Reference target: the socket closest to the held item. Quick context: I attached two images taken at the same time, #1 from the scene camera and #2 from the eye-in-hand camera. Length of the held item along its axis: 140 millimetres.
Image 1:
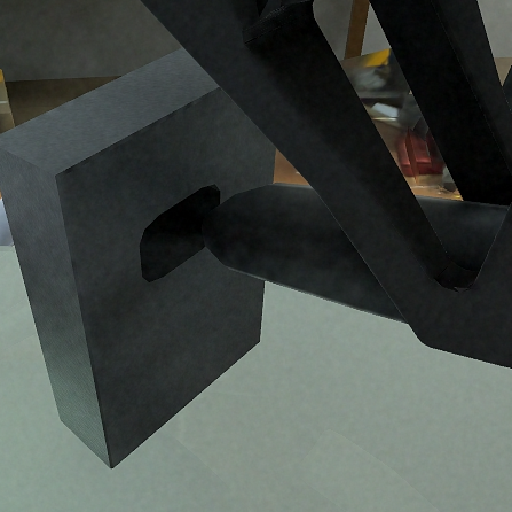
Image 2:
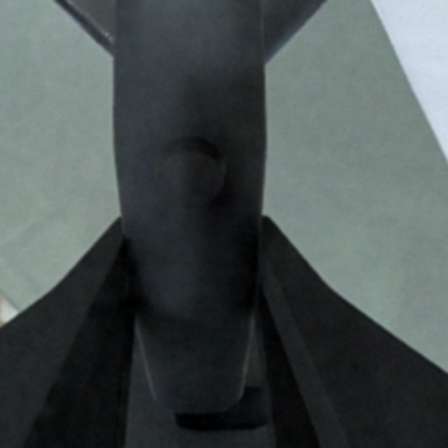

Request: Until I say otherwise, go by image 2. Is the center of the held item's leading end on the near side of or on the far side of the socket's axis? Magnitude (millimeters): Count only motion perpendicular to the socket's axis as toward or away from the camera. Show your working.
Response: Image 2: leading end at (197, 399), socket at (222, 407)
Image 1: leading end at (226, 219), socket at (182, 233)
Let g be the gap along the axis, d the offset away from image 2's camera, and s the offset to the right in image 2
s ≈ -7.3 mm
In image 2 it looks 2.4 mm out along the axis: 0.68 g + 0.74 d + 0.02 s = 2.4
In image 1 it looks -7.8 mm across the axis (down is positive): 0.73 d + 0.68 s = -7.8
Solving: g = 8.0 mm, d = -3.9 mm
Final answer: near side, 3.9 mm

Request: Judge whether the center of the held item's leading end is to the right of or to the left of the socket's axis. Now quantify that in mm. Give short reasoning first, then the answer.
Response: Leading end at (197, 399), socket at (222, 407)
Gap along the axis ≈ 8.0 mm
Pushed straight in, it lands at (198, 416)
Its miss has a component of 24.6 px left
Scale that way ≈ 3.35 px/mm
Offset = 24.6 / 3.35 = 7.3 mm
Final answer: left, 7.3 mm

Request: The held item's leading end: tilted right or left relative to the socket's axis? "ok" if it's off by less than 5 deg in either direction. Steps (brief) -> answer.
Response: Leading end at (197, 399)
50 mm back along its center line: (194, 289)
If it were straight, that would be at (194, 258)
The difference has a component of 1.1 px right
At about 4.33 px/mm, that's 1.1 / 4.33 = 0.3 mm
Its tail end leans asin(0.3 / 50) = 0° that way
Final answer: ok

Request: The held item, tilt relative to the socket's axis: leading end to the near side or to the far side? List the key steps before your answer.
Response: Leading end at (197, 399)
50 mm back along its center line: (194, 289)
If it were straight, that would be at (194, 258)
The difference has a component of 26.1 px to the near side
At about 2.23 px/mm, that's 26.1 / 2.23 = 11.7 mm
Its tail end leans asin(11.7 / 50) = 14° that way, so its leading end points to the far side
Final answer: far side
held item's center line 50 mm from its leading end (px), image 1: (445, 263)
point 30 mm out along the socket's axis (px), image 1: (283, 284)
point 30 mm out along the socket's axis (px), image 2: (223, 336)
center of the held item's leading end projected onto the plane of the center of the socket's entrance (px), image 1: (201, 208)

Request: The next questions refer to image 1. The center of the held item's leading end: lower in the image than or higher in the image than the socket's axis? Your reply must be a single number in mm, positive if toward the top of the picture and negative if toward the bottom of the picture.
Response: 7.7

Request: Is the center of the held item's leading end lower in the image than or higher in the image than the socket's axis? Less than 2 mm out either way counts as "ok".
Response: higher
